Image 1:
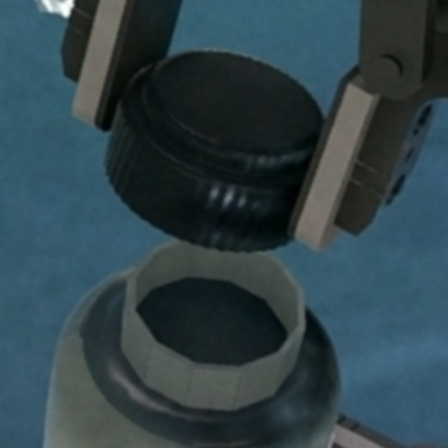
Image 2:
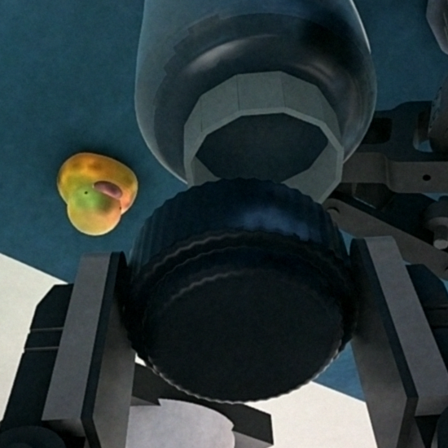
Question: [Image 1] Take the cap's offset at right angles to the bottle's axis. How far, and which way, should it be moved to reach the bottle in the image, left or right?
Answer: 6.0 mm right
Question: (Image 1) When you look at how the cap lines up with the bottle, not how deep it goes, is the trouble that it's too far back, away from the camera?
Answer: Yes
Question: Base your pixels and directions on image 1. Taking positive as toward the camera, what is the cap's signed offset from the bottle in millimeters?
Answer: -4.1 mm
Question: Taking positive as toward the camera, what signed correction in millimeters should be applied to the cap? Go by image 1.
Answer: +4.1 mm
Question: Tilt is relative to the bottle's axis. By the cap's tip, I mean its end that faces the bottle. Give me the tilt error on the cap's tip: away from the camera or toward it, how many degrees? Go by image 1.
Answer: Toward the camera, 11°
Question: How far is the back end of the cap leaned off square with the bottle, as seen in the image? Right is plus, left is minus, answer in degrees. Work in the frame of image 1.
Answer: 4°
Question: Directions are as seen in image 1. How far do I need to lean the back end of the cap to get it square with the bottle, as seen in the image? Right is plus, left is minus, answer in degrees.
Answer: -4°
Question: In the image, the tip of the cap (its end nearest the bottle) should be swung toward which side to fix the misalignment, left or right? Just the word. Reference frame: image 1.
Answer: right
